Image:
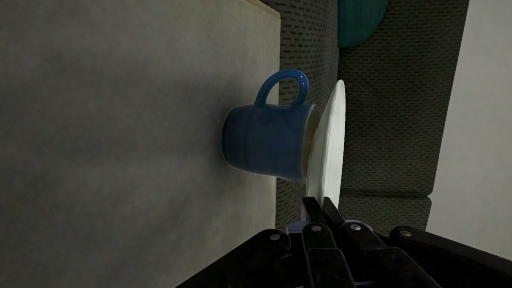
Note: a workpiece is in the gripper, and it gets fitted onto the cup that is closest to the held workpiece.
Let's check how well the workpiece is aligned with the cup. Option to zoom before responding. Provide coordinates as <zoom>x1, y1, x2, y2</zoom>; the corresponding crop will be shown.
<zoom>220, 28, 480, 288</zoom>
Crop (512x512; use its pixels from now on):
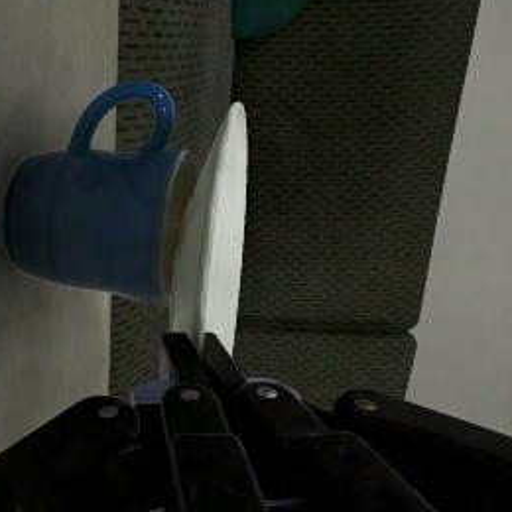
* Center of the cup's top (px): (182, 228)
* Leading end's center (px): (186, 283)
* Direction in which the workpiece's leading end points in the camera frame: [-0.93, -0.08, 0.35]
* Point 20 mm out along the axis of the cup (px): (234, 234)
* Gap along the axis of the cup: 0.37 cm
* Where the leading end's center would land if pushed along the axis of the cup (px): (177, 282)

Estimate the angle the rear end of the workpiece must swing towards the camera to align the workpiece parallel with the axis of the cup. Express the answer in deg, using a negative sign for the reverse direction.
1

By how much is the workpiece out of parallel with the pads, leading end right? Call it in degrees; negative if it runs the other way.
-69

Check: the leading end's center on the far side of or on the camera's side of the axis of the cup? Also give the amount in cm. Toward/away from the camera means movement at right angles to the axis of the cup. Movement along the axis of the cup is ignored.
Unclear from this view: probably between 0.40 cm to the camera's side and 1.30 cm to the far side. A closer look or another angle would help.
